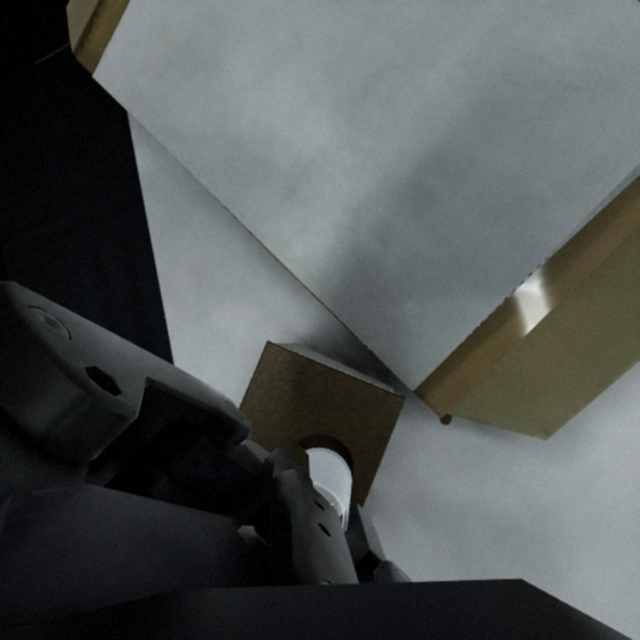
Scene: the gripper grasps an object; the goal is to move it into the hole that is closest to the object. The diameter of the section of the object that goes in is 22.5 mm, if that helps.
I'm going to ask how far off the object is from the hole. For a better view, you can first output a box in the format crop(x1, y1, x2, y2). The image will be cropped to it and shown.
crop(260, 400, 410, 550)
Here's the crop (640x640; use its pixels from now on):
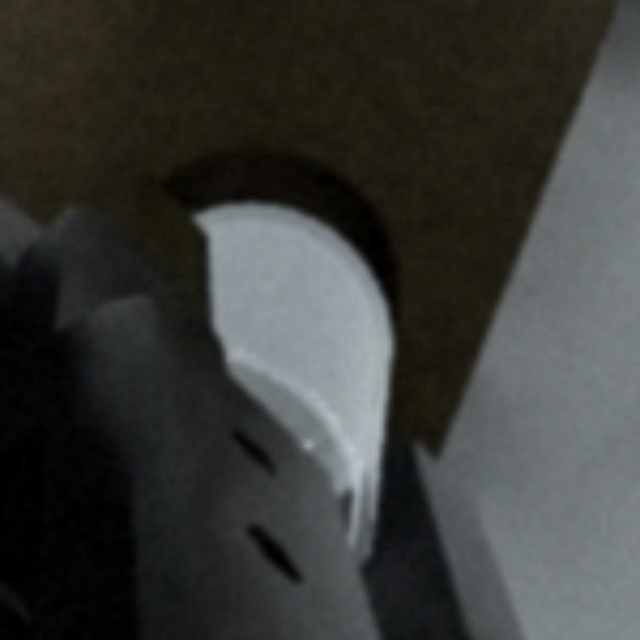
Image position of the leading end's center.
(256, 333)
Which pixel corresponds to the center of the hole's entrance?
(254, 294)
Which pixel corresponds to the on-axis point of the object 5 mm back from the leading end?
(248, 357)
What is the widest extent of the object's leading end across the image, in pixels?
275 px
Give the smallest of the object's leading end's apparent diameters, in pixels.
260 px
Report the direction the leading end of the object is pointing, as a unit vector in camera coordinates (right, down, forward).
[0.12, -0.05, 0.99]
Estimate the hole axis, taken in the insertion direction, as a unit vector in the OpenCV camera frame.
[0.00, 0.08, 1.00]
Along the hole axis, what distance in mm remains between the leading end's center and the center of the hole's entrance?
Hard to tell from nearly end-on: probably 0 to 19 mm. A look from the side would settle it.
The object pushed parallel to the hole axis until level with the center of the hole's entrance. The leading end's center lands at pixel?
(255, 291)
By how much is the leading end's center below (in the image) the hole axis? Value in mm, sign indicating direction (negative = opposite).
-0.3
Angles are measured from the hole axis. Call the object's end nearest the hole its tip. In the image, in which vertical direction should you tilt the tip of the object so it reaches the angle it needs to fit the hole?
Down
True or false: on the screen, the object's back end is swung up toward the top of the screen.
False
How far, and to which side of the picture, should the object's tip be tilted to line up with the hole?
7° to the left
